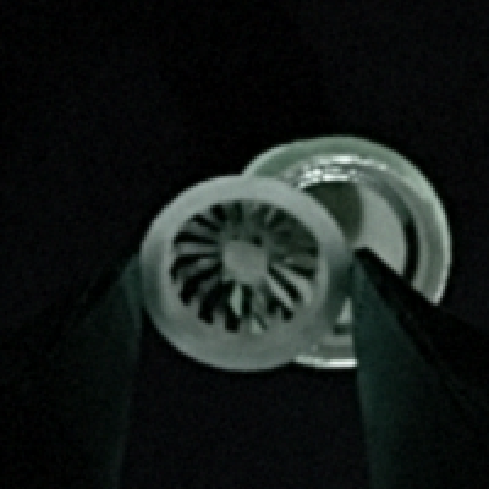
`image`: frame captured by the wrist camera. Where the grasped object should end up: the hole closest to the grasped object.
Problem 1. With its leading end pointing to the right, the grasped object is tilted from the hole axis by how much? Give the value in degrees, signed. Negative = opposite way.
2
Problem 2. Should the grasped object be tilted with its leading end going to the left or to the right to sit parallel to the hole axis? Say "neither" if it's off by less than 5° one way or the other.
neither
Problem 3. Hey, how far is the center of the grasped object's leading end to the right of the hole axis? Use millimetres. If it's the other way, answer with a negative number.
-23
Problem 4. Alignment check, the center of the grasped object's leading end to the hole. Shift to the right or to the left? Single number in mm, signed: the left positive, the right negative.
-23
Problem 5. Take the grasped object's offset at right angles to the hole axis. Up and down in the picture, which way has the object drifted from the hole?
Up
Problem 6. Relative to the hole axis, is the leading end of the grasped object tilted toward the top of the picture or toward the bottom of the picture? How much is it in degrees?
Up, 16°
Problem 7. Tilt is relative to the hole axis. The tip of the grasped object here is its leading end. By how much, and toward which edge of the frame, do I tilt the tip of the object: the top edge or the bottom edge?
16° toward the bottom edge
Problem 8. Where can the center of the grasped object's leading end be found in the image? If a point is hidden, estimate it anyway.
(246, 246)
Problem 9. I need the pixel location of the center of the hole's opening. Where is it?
(344, 263)
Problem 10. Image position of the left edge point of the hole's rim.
(243, 263)
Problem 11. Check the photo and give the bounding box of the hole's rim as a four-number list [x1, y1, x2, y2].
[243, 162, 441, 359]
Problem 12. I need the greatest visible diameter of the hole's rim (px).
201 px
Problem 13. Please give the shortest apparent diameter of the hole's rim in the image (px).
194 px
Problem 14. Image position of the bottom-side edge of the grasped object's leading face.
(247, 309)
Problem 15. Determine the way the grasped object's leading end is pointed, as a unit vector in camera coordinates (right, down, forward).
[0.05, -0.27, 0.96]
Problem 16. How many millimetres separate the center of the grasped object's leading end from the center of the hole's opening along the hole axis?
Unclear from nearly end-on: about 5 to 25 mm. A look from the side would help.
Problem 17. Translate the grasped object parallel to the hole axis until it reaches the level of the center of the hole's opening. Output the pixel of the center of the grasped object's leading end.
(246, 240)
